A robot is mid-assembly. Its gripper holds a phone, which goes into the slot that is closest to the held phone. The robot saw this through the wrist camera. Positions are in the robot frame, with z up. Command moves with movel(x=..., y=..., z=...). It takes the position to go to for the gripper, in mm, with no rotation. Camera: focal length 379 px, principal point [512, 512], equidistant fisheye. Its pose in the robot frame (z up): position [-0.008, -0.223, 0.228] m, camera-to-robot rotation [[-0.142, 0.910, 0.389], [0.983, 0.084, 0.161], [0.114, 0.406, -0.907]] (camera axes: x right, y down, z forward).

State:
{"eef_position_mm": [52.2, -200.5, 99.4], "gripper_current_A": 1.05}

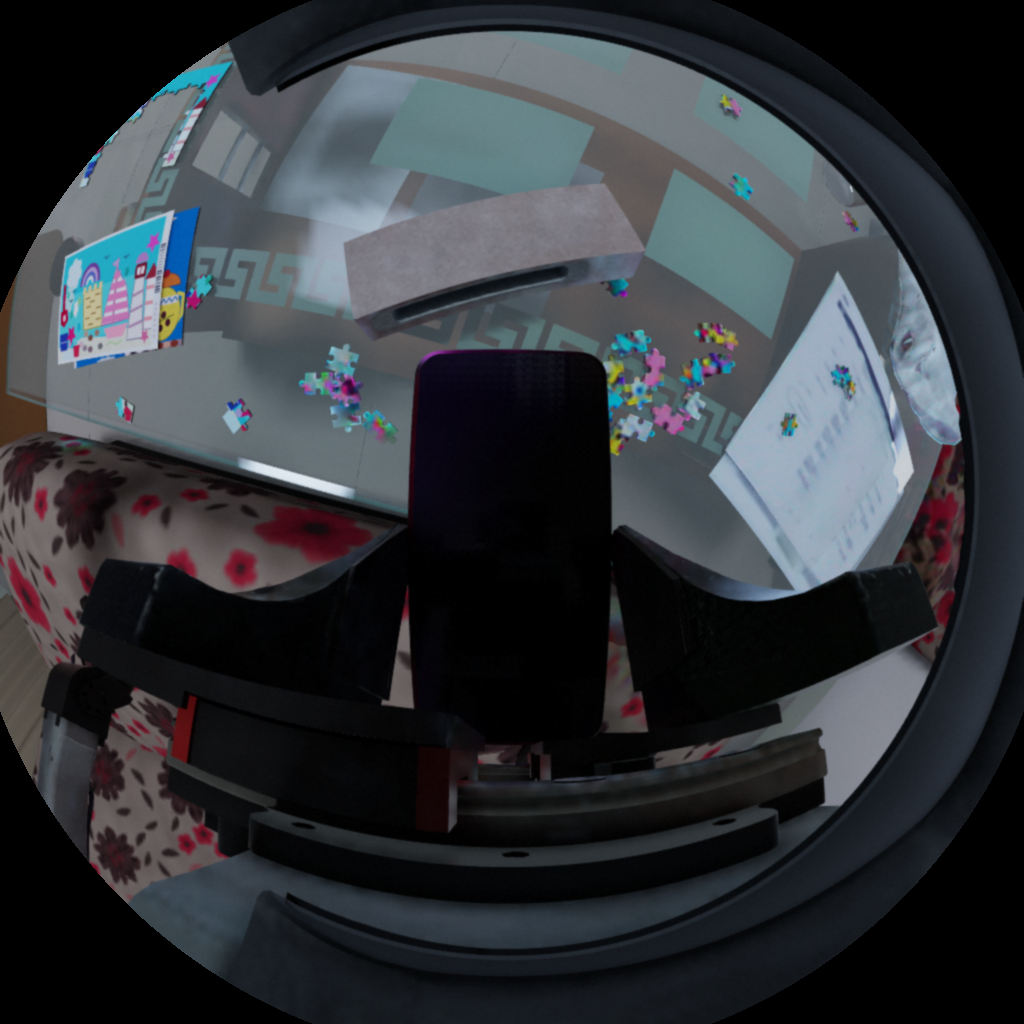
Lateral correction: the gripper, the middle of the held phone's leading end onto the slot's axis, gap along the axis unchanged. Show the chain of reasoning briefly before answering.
Now at [52.2, -200.5, 99.4]
Move by [1.7, -3.8, -0.2]
x: 52.2 + 1.7 = 53.9
y: -200.5 - 3.8 = -204.3
z: 99.4 - 0.2 = 99.2
Answer: movel(x=53.9, y=-204.3, z=99.2)
